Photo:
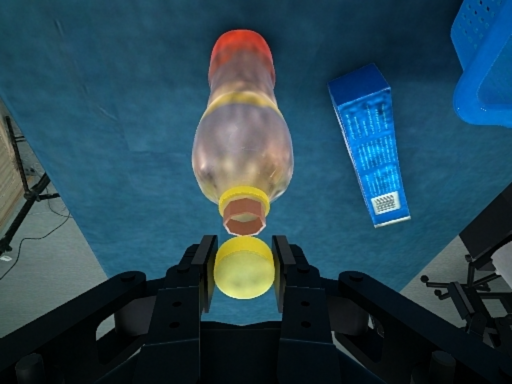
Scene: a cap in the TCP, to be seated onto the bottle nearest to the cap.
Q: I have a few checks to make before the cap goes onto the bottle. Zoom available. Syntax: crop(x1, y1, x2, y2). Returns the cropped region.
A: crop(190, 180, 330, 320)
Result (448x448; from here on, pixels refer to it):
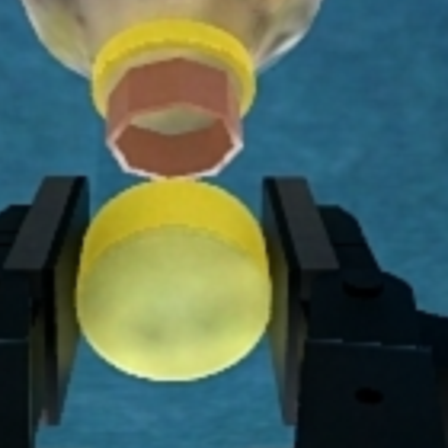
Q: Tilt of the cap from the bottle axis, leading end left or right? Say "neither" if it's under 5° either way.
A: neither
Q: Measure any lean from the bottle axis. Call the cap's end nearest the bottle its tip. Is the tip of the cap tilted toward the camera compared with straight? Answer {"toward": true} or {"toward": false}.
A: {"toward": false}
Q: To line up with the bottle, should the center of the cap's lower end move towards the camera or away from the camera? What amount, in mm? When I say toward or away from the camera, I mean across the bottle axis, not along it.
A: 0.3 mm towards
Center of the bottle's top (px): (174, 144)
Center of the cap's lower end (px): (173, 252)
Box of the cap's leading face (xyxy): [82, 175, 264, 324]
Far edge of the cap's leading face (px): (174, 325)
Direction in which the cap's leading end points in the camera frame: [-0.04, -0.41, 0.91]
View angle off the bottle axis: 54°
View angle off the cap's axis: 37°
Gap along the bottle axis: 21.3 mm
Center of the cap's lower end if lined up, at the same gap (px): (176, 251)
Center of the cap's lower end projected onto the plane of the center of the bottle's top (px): (172, 145)
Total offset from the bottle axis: 0.5 mm
